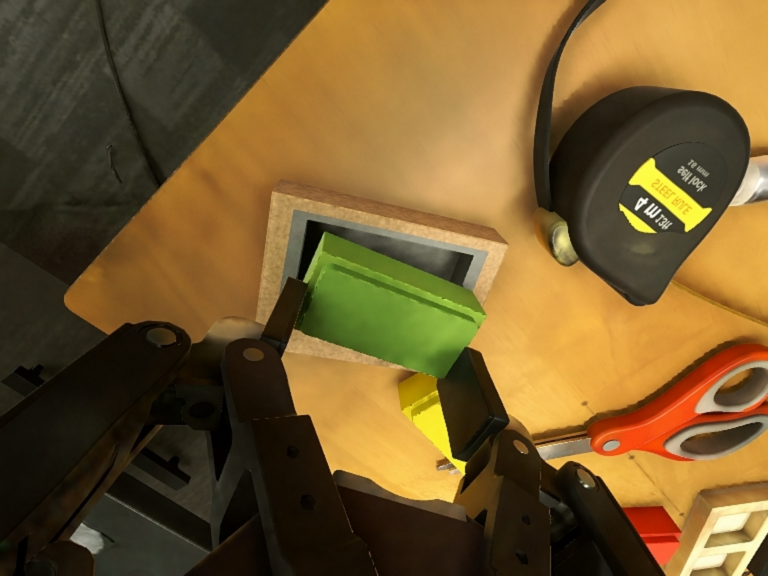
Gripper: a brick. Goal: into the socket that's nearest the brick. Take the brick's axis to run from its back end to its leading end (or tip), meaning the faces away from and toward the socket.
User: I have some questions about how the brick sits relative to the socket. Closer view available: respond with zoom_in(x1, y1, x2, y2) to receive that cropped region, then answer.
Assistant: zoom_in(280, 150, 580, 450)
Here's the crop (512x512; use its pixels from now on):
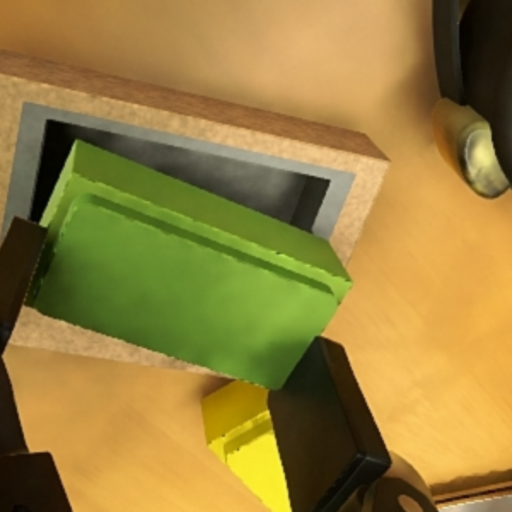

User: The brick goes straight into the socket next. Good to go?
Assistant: No. Turn the brick 10.8° anticlockwise, as seen from its back end. Move the brick 7.1 mm nearer to the camera. Then slide it straight in.

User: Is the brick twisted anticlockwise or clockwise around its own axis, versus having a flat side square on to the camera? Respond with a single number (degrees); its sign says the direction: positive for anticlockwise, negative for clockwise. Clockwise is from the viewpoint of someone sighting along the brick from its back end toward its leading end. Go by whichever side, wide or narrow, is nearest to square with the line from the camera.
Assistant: -33.5

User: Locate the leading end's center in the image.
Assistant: [178, 248]

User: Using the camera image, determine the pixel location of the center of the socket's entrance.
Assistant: [174, 216]

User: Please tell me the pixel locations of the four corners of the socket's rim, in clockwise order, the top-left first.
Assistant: [44, 117], [330, 179], [284, 299], [21, 252]

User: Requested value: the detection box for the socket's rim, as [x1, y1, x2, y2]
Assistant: [21, 117, 330, 299]

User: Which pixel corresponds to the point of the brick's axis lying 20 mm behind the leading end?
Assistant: [186, 294]

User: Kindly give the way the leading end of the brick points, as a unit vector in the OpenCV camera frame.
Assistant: [-0.08, -0.46, 0.89]

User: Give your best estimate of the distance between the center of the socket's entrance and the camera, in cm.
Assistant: 15.7 cm

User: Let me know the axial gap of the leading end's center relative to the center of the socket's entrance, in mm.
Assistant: 2.8 mm

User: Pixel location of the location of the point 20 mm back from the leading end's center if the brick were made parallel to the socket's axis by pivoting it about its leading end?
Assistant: [186, 295]

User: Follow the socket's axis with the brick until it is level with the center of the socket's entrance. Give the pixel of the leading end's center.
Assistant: [177, 243]
